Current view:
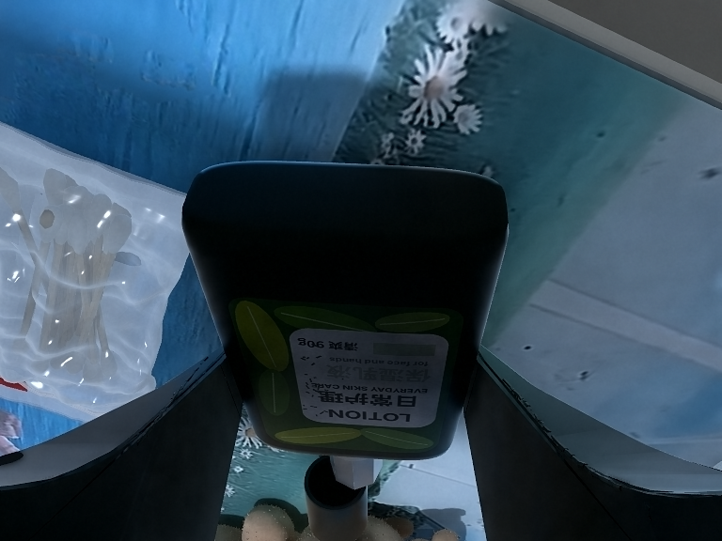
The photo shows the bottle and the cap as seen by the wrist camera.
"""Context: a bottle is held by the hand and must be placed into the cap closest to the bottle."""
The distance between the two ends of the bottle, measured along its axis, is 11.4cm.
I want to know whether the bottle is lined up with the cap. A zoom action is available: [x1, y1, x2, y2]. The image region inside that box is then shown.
[210, 260, 480, 530]
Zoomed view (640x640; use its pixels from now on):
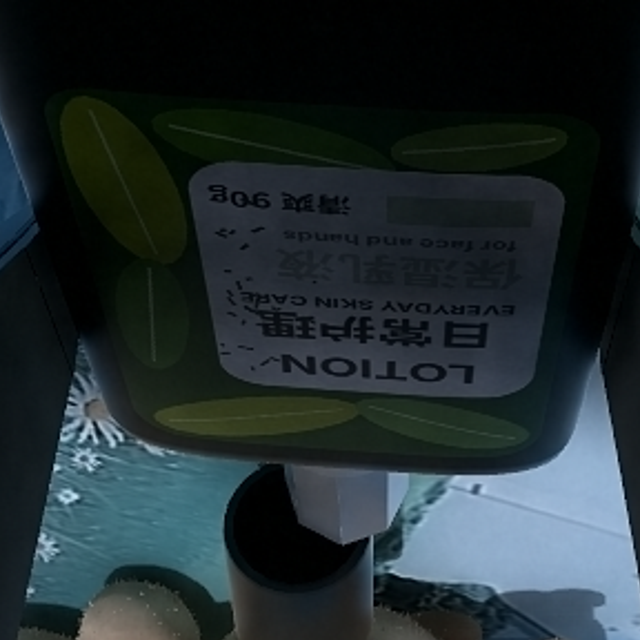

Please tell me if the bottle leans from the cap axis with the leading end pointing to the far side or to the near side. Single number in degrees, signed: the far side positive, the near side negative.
+9

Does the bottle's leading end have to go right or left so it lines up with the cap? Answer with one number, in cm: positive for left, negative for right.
+0.70

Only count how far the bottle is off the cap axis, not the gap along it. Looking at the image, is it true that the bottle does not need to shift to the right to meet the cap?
Yes

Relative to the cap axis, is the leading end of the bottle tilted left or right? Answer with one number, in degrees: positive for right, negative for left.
+1
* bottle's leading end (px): (346, 483)
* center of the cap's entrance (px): (297, 522)
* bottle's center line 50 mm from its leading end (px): (338, 296)
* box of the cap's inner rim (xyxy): [233, 465, 362, 583]
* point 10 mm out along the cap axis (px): (295, 482)
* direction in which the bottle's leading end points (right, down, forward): [0.01, 0.66, 0.75]
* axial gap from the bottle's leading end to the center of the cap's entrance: 0.94 cm
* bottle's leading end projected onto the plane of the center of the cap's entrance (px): (347, 521)
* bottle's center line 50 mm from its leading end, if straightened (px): (340, 236)
